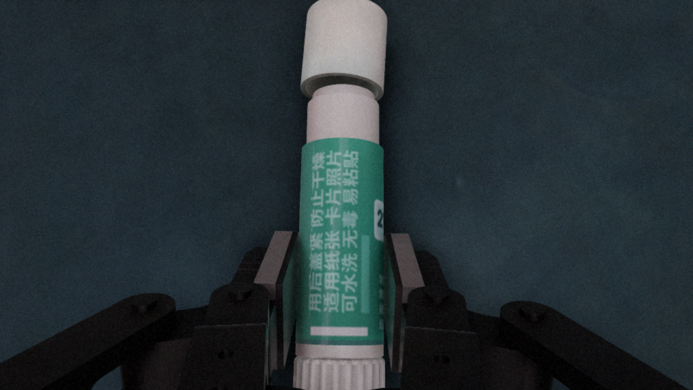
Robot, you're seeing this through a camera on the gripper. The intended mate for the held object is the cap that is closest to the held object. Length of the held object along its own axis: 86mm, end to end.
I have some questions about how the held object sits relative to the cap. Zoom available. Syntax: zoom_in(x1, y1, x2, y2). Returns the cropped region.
zoom_in(230, 40, 560, 370)
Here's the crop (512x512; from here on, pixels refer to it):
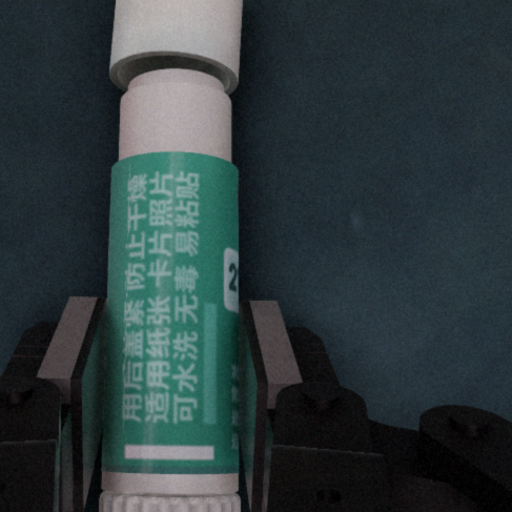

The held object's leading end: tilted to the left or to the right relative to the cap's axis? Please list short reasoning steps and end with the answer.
Leading end at (176, 88)
50 mm back along its center line: (172, 347)
If it were straight, that would be at (157, 346)
The difference has a component of 14.6 px to the right
At about 5.54 px/mm, that's 14.6 / 5.54 = 2.6 mm
Its tail end leans asin(2.6 / 50) = 3° that way, so its leading end points to the left
Answer: Left
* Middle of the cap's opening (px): (173, 80)
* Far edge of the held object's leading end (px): (174, 106)
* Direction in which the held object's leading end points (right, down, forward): [0.01, -0.97, 0.22]
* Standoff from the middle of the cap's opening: 1.6 mm
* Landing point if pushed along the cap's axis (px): (176, 80)
